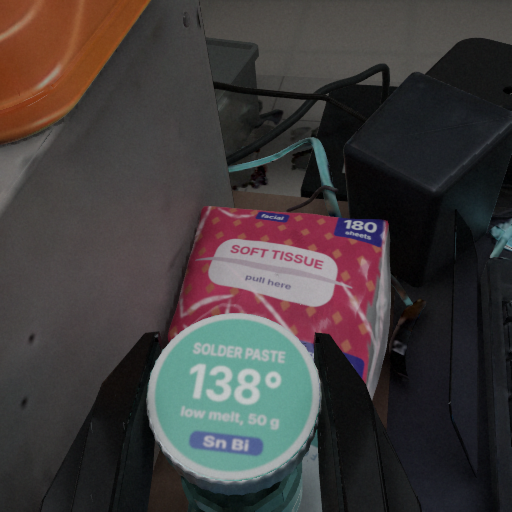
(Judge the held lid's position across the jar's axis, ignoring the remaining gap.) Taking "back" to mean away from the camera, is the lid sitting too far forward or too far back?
too far forward

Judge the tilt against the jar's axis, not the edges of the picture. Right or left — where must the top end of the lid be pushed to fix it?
It must be pushed to the left.

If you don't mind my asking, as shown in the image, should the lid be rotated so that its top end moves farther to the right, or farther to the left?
Its top end should move 3° farther to the left.

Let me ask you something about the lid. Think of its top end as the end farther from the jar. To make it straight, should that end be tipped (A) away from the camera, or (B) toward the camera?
A

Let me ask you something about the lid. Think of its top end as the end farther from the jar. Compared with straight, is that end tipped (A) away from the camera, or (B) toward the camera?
B

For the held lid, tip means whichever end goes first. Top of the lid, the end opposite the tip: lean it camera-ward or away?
Away

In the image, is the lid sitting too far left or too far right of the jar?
Right

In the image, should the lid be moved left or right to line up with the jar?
Left
